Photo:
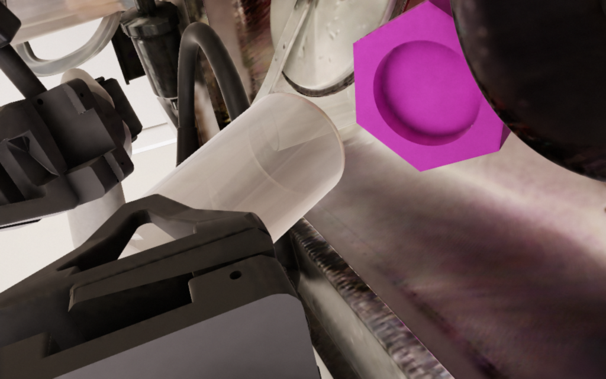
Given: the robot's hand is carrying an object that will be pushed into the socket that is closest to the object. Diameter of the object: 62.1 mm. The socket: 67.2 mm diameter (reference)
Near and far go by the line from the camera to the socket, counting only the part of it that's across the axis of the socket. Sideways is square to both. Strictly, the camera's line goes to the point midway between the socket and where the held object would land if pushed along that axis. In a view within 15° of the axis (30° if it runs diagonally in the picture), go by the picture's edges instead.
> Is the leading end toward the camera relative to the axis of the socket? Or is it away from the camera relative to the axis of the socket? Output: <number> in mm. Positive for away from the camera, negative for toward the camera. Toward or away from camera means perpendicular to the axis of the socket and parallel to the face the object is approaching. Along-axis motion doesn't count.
32
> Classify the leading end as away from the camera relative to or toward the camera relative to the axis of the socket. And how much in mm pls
away, 32 mm
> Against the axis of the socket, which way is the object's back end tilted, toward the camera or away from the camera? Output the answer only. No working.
toward
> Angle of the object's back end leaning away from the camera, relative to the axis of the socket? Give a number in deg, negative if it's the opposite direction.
-5.0
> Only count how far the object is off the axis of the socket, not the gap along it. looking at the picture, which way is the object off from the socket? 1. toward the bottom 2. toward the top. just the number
2
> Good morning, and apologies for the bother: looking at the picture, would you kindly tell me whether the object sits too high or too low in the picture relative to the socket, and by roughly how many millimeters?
Too high, by 28 mm
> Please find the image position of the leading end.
[293, 146]
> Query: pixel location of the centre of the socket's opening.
[423, 96]
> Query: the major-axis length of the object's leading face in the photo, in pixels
115 px
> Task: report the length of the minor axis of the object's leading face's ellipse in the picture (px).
85 px
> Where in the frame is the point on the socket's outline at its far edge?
[387, 125]
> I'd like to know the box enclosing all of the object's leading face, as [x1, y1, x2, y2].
[246, 91, 345, 195]
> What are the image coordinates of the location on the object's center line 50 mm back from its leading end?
[240, 193]
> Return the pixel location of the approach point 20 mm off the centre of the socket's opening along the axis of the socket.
[409, 109]
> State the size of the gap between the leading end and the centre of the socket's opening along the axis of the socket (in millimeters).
78 mm
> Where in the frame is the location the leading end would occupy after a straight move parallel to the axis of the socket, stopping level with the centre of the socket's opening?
[361, 92]
